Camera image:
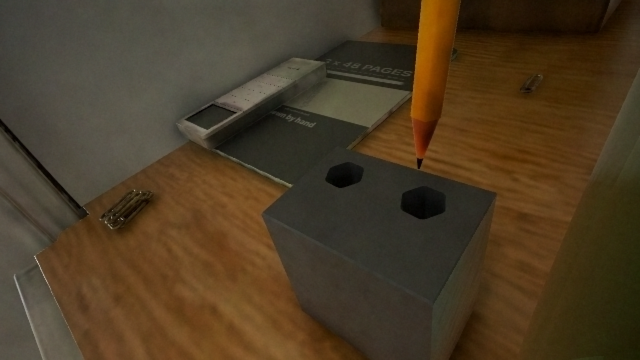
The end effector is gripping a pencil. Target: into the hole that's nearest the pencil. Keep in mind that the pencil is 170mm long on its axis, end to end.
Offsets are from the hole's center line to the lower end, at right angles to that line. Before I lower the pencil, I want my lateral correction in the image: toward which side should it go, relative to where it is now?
The right.
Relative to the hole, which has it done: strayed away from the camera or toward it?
away
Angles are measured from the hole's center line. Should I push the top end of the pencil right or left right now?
Left
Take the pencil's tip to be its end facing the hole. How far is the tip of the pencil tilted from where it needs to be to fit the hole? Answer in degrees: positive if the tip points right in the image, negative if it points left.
-5.4°
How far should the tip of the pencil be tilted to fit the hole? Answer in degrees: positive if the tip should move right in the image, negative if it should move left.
+5.4°
